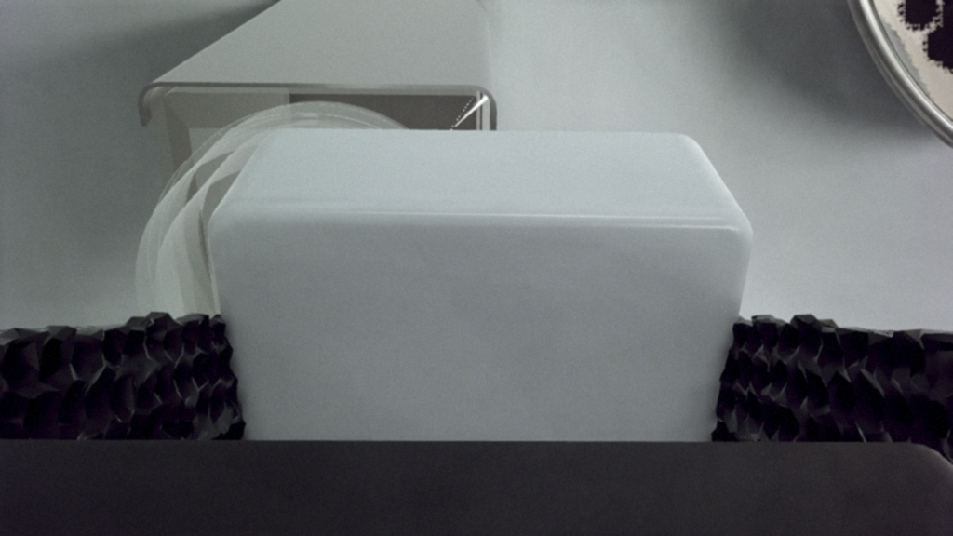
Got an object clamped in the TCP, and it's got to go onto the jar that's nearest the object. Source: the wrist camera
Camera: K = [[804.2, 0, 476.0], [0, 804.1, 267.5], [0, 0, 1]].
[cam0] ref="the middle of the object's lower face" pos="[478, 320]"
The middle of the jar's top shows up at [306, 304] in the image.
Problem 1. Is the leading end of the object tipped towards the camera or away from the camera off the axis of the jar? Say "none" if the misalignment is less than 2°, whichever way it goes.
towards

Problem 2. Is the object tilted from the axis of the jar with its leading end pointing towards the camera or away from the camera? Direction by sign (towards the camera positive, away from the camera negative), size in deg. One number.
4
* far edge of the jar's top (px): [287, 438]

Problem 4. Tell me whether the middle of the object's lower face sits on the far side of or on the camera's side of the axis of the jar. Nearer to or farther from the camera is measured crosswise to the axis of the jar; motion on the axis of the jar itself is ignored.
camera's side

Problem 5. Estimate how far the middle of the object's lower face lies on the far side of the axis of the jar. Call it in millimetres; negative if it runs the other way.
-5.6
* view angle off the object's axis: 33°
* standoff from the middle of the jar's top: 5.0 mm
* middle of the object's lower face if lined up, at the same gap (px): [300, 320]
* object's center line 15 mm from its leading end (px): [477, 382]
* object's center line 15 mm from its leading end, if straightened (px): [478, 376]
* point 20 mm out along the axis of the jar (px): [278, 377]
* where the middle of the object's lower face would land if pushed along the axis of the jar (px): [478, 304]
